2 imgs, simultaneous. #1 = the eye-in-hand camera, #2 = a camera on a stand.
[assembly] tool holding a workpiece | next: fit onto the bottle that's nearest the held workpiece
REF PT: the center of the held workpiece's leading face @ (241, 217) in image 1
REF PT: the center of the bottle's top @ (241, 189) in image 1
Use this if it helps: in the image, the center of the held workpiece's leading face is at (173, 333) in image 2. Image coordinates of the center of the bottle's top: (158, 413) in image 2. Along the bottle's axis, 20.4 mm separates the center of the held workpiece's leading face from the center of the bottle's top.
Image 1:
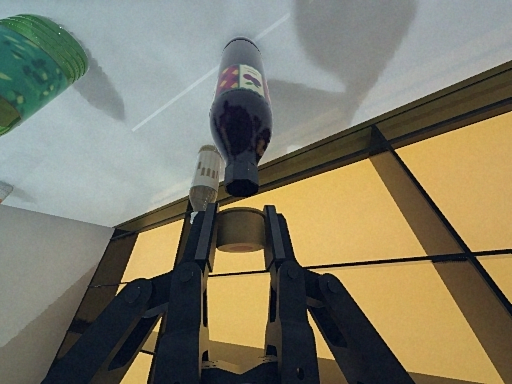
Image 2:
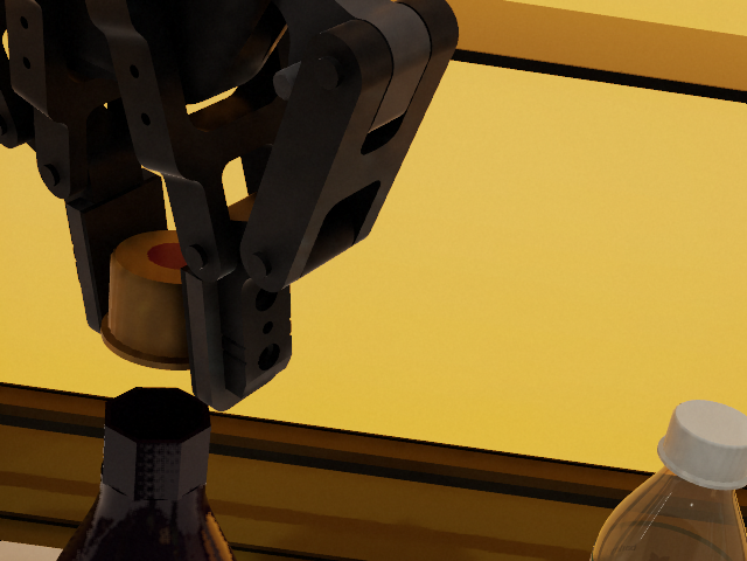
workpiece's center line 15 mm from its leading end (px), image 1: (241, 240)
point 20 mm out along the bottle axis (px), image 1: (241, 214)
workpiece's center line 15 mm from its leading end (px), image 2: (177, 275)
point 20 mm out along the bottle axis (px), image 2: (162, 340)
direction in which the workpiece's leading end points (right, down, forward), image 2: [-0.13, 0.89, 0.43]
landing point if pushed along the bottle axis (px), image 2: (168, 408)
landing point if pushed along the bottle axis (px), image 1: (241, 191)
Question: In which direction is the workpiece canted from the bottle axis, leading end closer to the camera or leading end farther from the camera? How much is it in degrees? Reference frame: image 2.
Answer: 0°
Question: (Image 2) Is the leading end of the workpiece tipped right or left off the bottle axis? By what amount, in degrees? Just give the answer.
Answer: 0°
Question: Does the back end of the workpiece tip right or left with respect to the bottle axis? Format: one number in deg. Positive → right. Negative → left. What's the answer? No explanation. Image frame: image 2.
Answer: 0
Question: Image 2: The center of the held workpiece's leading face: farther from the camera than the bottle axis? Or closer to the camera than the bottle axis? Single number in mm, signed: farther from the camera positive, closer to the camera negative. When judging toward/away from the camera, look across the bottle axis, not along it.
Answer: 3
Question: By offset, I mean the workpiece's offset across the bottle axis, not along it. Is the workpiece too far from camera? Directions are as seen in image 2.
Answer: Yes
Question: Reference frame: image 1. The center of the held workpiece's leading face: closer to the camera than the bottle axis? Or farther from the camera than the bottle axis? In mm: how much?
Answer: farther, 4 mm
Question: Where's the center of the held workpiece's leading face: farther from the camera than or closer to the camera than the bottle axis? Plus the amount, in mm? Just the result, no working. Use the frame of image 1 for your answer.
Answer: farther, 4 mm
